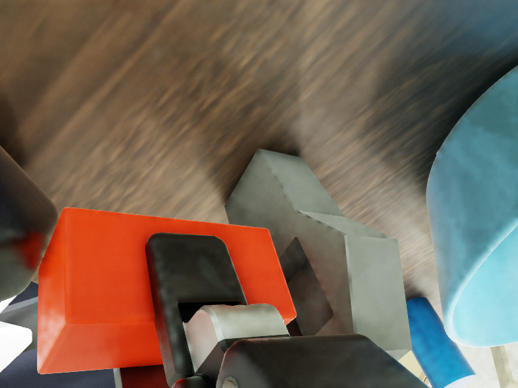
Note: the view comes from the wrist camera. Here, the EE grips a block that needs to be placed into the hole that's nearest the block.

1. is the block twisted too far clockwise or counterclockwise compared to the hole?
clockwise
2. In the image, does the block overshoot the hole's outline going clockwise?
Yes.
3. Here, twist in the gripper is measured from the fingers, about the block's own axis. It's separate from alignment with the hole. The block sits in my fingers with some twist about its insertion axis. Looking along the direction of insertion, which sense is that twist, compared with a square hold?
Clockwise
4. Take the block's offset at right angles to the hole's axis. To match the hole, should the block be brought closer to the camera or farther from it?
Farther
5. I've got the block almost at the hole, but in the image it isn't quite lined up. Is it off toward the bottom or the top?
top
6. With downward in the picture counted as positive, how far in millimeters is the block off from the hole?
-2.1 mm
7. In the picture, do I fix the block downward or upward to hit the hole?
Fix it downward in the picture.
